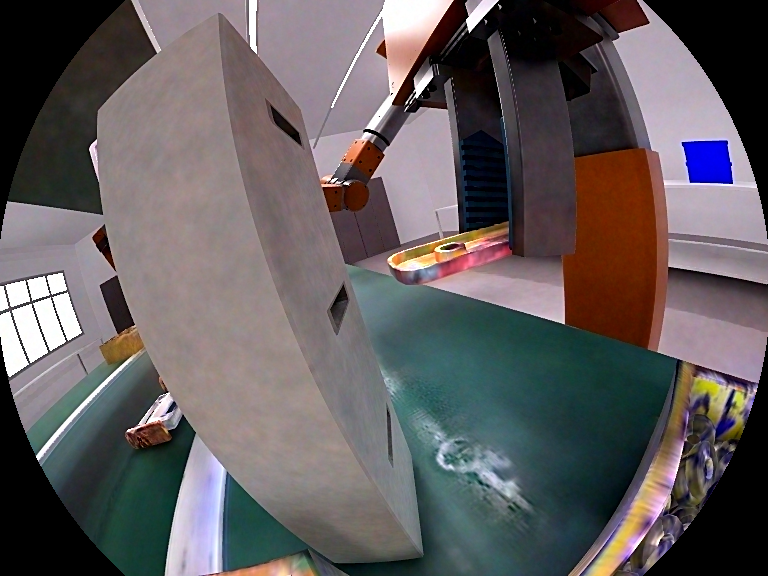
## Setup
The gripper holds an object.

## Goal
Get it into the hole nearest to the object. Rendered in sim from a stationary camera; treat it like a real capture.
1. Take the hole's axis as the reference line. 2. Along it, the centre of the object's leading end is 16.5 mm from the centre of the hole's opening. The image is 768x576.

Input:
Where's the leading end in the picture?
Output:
(392, 272)

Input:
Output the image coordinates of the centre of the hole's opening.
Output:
(340, 303)

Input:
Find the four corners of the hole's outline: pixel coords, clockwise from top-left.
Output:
(343, 284), (348, 299), (337, 330), (329, 309)

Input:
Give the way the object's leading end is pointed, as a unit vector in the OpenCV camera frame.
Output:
[-0.94, 0.31, -0.11]

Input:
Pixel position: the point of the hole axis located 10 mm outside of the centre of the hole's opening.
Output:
(374, 294)

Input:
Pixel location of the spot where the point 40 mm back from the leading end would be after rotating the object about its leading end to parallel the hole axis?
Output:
(511, 240)

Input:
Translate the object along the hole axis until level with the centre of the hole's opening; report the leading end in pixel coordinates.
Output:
(340, 287)

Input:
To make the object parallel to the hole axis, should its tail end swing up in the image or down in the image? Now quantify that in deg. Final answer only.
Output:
Down, 2°

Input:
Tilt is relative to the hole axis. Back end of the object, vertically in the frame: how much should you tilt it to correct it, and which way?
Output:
2°, down

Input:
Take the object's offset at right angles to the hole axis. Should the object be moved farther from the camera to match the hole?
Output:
No

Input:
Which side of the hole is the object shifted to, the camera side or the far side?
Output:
The far side, 6.3 mm.

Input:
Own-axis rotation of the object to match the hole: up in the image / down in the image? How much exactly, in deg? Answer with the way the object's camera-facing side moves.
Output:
Up, 6°

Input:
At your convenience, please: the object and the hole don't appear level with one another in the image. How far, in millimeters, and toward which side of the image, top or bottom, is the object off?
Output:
Toward the top, 4.8 mm

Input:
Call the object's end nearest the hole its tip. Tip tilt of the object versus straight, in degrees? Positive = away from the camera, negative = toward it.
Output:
-10°

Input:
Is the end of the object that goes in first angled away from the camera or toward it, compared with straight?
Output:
toward
